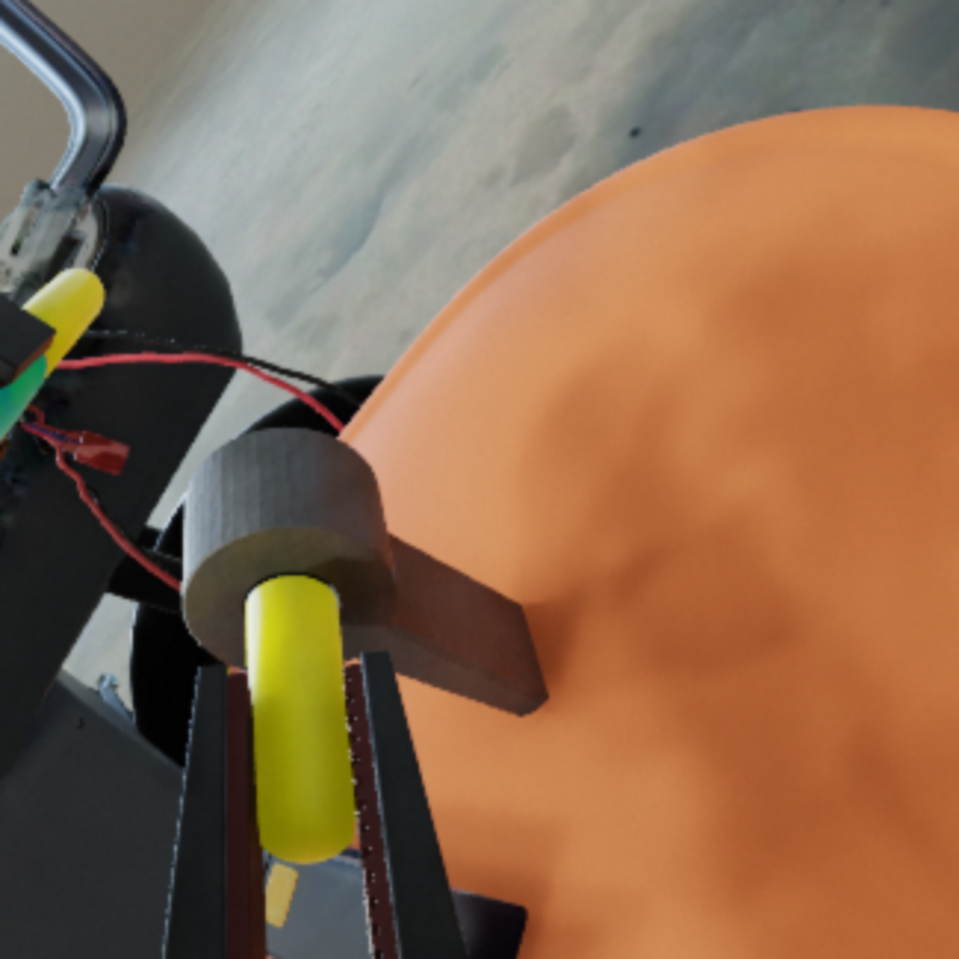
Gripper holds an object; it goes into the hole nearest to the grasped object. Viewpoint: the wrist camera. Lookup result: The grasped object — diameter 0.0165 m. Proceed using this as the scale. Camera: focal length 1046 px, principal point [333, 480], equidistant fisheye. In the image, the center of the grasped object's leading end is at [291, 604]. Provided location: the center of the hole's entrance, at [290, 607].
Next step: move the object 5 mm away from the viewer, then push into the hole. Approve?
Not yet. Tilt the object's rear end 5° toward the viewer, pivoting on its leading end. Then make that move, and guide it straight in.
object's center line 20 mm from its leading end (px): [297, 695]
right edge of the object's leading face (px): [337, 600]
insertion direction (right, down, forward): [-0.08, -0.63, 0.77]
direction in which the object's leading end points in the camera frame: [-0.08, -0.70, 0.71]
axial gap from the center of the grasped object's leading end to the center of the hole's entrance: 4 mm
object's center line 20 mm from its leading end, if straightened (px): [297, 689]
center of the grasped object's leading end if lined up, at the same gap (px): [291, 622]
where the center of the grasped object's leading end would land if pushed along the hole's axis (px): [290, 588]
